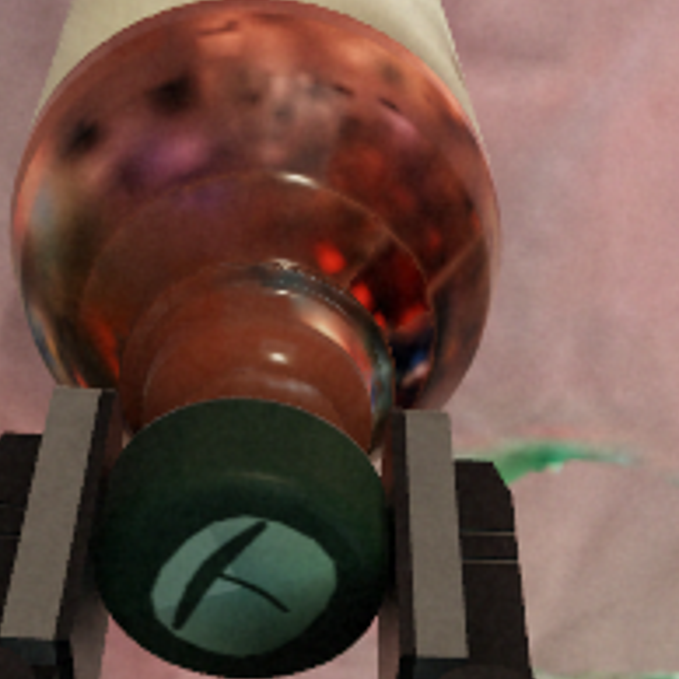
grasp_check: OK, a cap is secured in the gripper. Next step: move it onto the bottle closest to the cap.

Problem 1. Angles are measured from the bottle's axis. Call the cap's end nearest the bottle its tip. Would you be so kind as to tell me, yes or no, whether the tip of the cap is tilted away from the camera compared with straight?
No
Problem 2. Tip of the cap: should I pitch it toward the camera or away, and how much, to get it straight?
Away, 2°
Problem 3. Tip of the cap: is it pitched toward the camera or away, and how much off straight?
Toward, 2°
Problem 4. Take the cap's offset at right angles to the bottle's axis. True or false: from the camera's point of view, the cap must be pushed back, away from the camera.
False
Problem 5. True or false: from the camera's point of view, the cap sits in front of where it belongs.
False
